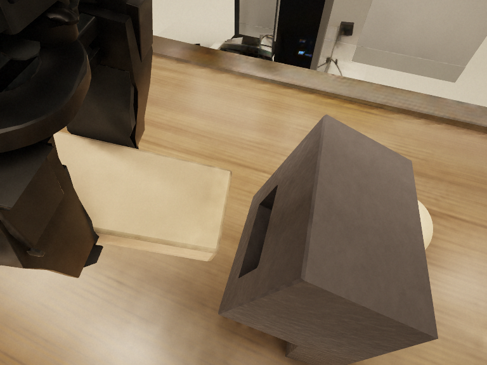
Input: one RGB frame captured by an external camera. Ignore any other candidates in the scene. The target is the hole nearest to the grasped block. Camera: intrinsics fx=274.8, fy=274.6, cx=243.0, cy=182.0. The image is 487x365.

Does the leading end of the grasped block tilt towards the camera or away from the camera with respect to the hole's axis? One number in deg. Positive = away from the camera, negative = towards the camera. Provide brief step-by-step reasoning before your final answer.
If it were straight, the grasped block would be seen about 82° from end-on
It's seen about 84° from end-on
Its tail end leans 84 - 82 = 2° away from the camera, so its leading end points towards the camera
=> -2
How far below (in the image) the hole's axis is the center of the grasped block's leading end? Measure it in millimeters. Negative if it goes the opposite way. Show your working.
Leading end at (224, 215), hole at (258, 230)
Gap along the axis ≈ 14.2 mm
Pushed straight in, it lands at (260, 231)
Its miss has a component of 1.0 px down in the image
Scale that way ≈ 2.78 px/mm
Offset = 1.0 / 2.78 = 0.4 mm
=> 0.4
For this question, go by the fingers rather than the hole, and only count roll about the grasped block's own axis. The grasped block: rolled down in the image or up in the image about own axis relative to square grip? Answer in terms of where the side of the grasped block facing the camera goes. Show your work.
Across its leading end, its midline runs from (217, 258) to (230, 179)
Square in the fingers, that would run from (218, 257) to (229, 181)
So it's rolled about 6° down in the image
=> down
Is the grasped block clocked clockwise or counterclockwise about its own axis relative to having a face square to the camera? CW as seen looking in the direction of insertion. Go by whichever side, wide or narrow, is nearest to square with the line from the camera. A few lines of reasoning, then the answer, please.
Across its leading end, its midline runs from (217, 258) to (230, 179)
Square to the camera, that would run from (215, 259) to (233, 174)
So it's rolled about 23° counterclockwise
=> counterclockwise
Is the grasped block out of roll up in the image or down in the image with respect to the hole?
down
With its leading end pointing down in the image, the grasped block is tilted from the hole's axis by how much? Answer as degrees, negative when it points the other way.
-13
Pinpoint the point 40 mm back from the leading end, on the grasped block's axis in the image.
(105, 191)
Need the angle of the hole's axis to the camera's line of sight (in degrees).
74°
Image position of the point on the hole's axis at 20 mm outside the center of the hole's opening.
(209, 207)
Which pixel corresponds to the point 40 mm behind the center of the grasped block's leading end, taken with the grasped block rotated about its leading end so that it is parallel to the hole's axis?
(114, 166)
